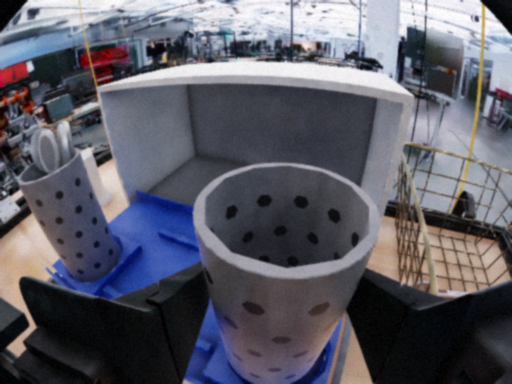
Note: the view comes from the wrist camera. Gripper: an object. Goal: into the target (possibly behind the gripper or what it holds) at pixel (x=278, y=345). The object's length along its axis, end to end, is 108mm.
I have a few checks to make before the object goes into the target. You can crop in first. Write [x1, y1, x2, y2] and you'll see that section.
[80, 134, 330, 384]
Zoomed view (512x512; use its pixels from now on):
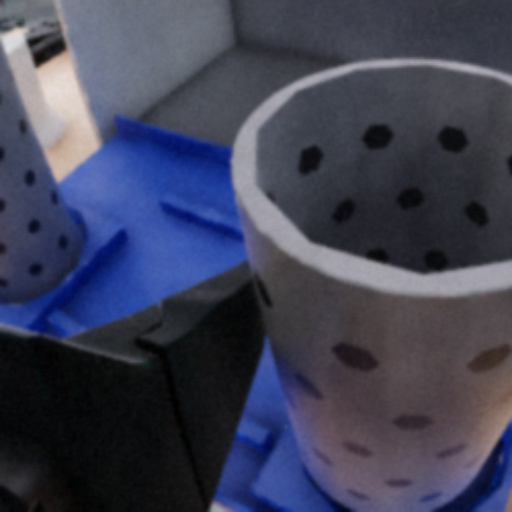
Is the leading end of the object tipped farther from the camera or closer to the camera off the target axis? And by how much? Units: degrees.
Closer, 2°
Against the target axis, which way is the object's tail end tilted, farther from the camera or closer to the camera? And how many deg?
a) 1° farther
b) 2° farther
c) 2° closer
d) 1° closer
b
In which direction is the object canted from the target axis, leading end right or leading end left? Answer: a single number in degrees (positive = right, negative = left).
0
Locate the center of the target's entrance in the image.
x=407, y=434
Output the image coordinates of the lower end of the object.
x=393, y=430
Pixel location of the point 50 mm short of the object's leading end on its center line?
x=404, y=349
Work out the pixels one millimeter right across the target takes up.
3.2
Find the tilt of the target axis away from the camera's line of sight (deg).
20°
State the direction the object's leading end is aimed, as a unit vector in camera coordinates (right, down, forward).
[0.00, 0.85, 0.53]
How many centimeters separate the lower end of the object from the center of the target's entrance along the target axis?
0.26 cm
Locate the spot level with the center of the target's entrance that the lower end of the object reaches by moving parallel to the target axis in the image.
x=393, y=433
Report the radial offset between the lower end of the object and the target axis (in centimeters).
0.43 cm
